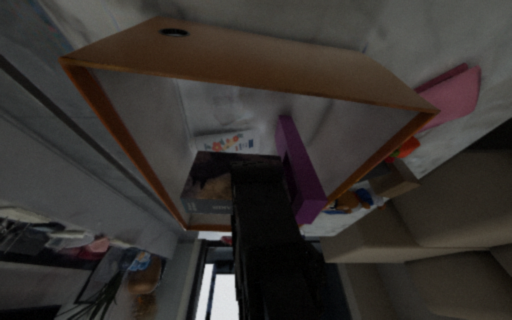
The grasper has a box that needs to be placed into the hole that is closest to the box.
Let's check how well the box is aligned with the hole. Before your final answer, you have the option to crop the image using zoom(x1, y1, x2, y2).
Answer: zoom(150, 100, 340, 290)
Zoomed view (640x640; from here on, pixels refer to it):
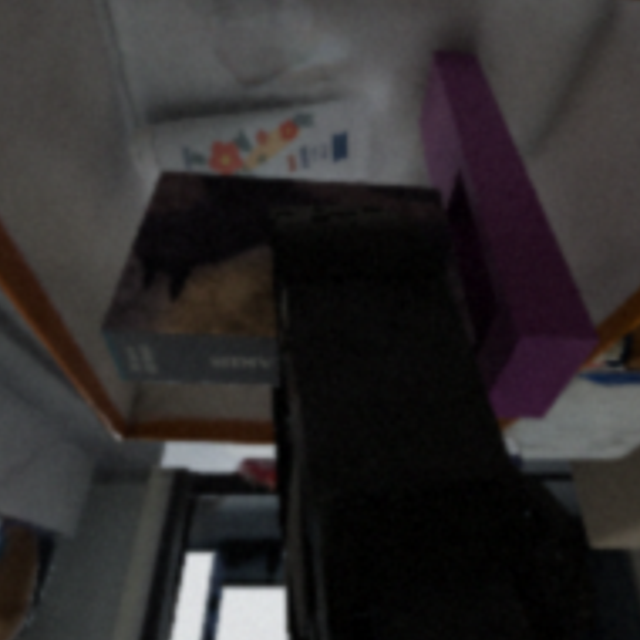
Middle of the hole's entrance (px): (465, 256)
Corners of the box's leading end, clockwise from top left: (440, 186), (477, 342), (454, 389), (426, 236)
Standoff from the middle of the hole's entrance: 6 mm
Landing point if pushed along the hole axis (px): (468, 280)
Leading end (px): (447, 279)
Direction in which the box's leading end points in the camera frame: [0.99, 0.06, 0.10]
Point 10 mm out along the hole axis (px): (433, 254)

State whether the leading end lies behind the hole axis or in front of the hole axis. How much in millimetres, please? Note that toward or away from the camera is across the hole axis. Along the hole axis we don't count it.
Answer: Unclear from this view: probably between 8 mm in front and 7 mm behind. A closer look or another angle would help.
